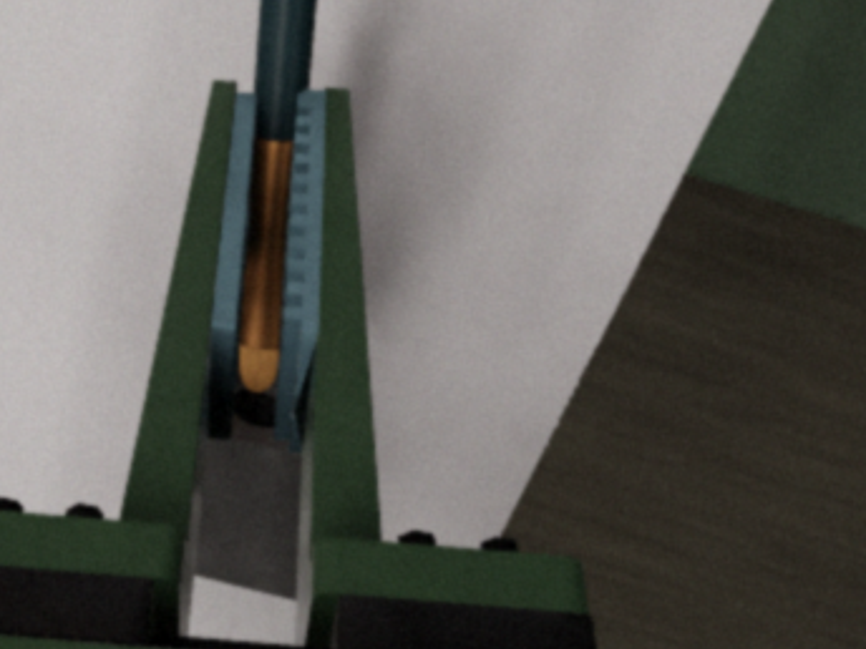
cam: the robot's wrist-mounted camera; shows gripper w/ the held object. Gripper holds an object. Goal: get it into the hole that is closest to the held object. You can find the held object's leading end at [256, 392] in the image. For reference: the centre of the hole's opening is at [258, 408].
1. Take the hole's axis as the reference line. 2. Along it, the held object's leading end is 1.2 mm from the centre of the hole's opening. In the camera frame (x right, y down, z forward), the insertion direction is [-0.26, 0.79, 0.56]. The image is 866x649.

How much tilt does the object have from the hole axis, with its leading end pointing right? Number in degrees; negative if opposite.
+14

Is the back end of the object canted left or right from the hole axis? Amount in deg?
Left, 14°

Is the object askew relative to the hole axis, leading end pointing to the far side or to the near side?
Near side

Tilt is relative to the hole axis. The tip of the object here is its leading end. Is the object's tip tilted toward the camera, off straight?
Yes.
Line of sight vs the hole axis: 53°
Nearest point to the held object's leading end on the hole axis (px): [260, 402]
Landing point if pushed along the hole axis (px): [254, 398]
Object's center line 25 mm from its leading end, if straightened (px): [302, 266]
